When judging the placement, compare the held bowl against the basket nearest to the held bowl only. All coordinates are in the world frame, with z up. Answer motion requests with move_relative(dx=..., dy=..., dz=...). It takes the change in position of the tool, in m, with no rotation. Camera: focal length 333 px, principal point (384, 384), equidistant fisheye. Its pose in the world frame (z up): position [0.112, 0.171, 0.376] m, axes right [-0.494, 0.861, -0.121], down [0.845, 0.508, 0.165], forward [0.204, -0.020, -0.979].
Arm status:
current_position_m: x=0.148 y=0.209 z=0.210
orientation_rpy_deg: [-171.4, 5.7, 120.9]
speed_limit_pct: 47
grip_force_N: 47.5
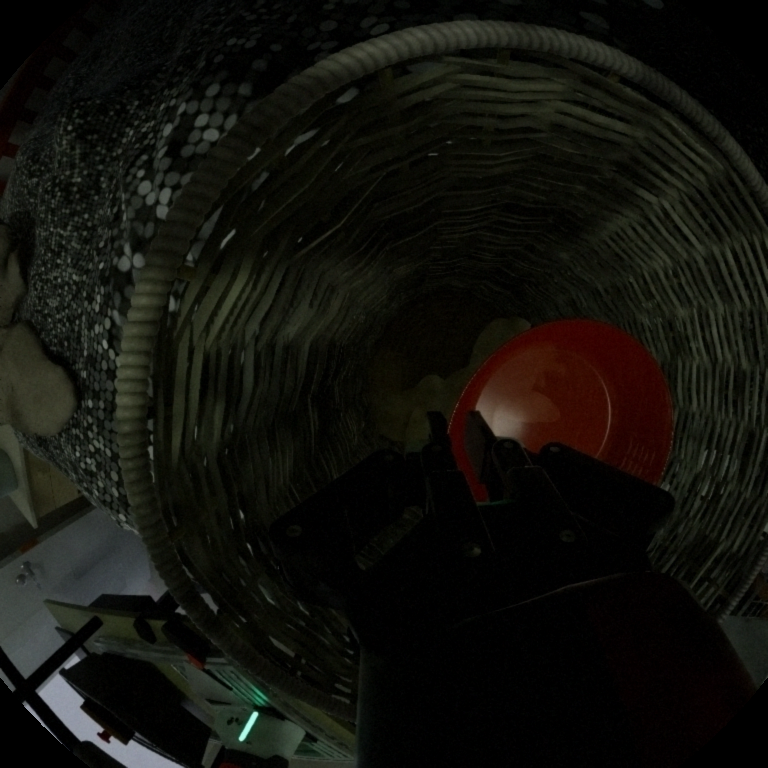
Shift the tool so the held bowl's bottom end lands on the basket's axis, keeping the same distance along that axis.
move_relative(dx=0.013, dy=-0.018, dz=0.000)

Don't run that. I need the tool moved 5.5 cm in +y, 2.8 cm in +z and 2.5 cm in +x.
move_relative(dx=0.025, dy=0.055, dz=0.028)
